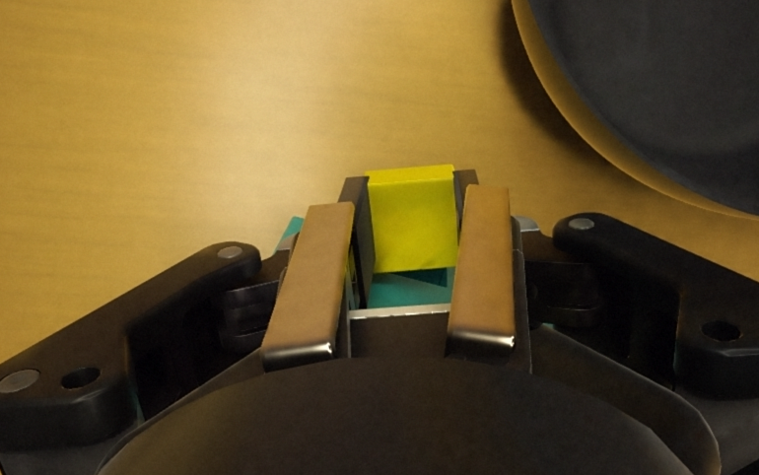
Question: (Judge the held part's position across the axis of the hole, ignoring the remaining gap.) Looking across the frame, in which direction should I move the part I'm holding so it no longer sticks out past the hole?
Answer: To the left.

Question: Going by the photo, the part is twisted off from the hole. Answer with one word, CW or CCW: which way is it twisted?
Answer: CCW

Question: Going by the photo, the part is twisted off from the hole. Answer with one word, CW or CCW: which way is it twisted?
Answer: CCW

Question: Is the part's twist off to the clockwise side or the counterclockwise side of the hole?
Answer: counterclockwise

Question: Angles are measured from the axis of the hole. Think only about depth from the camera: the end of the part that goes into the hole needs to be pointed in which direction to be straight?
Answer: Away from the camera

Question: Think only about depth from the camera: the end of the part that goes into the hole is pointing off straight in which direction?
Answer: Toward the camera

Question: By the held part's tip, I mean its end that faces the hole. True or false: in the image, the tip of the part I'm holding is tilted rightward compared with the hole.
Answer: True

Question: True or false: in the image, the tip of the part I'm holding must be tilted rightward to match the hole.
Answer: False

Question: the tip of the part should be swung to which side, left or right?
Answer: left

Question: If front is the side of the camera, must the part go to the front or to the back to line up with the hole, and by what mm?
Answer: To the back, 11 mm.

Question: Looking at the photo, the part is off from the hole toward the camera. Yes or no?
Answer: Yes
